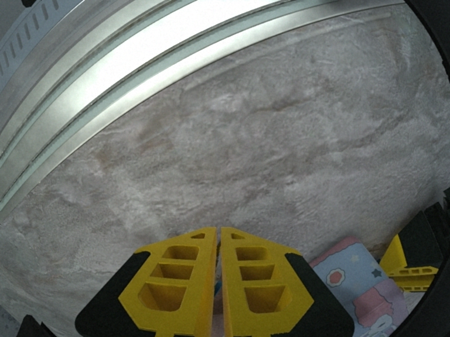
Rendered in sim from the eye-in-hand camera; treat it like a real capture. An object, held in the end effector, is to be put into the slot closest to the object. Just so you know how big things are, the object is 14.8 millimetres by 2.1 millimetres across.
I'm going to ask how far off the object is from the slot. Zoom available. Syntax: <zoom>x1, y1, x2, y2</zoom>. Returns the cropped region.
<zoom>160, 200, 280, 320</zoom>
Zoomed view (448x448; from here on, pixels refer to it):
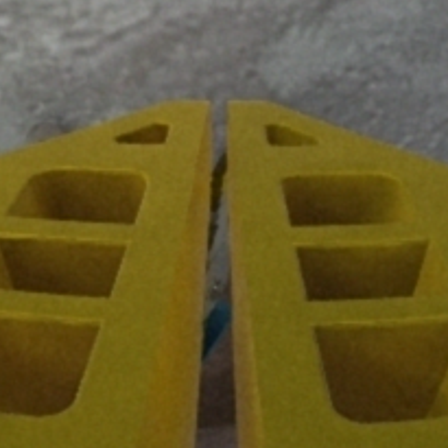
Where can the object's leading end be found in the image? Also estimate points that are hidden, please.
[205, 308]
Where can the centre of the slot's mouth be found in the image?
[197, 345]
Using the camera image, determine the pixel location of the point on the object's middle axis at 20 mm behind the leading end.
[217, 219]
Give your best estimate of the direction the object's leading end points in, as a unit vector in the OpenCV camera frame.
[-0.11, 0.92, 0.37]
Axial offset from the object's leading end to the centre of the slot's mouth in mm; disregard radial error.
5.9 mm
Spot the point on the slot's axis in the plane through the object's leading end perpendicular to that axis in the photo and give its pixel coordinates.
[201, 323]
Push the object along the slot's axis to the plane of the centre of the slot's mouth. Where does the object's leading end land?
[201, 331]
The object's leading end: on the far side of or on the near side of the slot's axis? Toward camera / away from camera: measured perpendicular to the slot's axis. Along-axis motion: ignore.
far side
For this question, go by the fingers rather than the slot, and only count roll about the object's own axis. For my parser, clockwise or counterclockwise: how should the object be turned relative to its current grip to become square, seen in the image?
counterclockwise
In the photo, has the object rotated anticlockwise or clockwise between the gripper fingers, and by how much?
It has rotated 25° clockwise between the fingers.
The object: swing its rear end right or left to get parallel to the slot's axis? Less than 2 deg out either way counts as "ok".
ok
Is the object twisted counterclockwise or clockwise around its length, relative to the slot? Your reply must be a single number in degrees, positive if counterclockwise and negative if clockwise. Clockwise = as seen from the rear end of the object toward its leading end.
0
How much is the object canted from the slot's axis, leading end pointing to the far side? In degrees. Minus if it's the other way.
1
